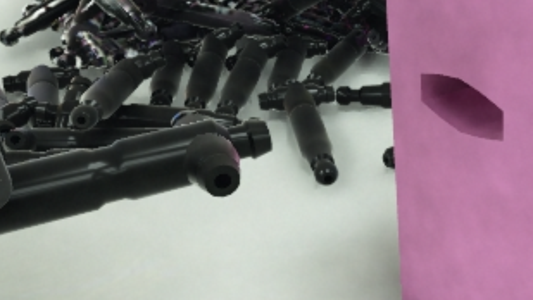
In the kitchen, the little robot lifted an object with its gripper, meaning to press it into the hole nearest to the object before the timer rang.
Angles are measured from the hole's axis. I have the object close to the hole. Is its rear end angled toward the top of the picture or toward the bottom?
Top

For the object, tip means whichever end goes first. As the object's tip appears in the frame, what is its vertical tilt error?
Tip tilted down

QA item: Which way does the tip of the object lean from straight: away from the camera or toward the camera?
The tip leans 11° toward the camera.

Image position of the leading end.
(267, 135)

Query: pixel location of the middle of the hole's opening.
(460, 105)

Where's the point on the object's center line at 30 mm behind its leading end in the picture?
(35, 192)

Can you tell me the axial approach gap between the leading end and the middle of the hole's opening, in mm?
32.7 mm

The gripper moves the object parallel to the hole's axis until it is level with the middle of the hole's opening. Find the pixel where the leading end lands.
(452, 84)

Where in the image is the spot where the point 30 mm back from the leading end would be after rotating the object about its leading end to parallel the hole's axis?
(41, 198)

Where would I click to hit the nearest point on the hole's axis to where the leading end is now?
(275, 160)
